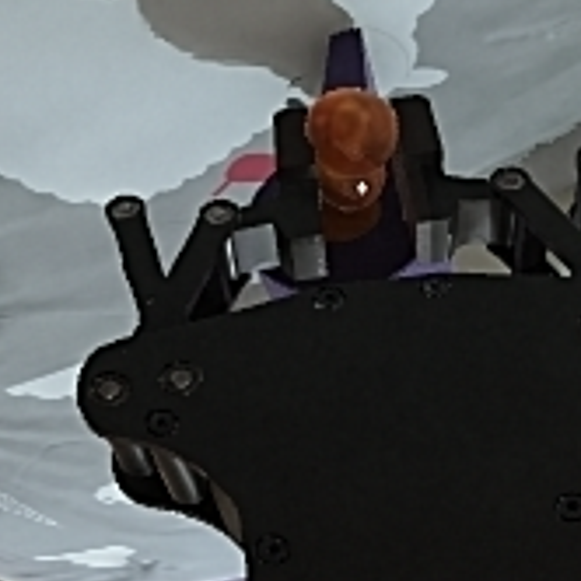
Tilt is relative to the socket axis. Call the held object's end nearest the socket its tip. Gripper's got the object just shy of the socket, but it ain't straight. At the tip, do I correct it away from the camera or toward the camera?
Toward

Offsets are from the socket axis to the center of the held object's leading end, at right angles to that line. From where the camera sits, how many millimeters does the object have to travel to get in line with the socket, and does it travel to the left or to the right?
2 mm, to the left

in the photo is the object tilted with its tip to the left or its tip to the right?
left

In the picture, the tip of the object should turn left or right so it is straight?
right
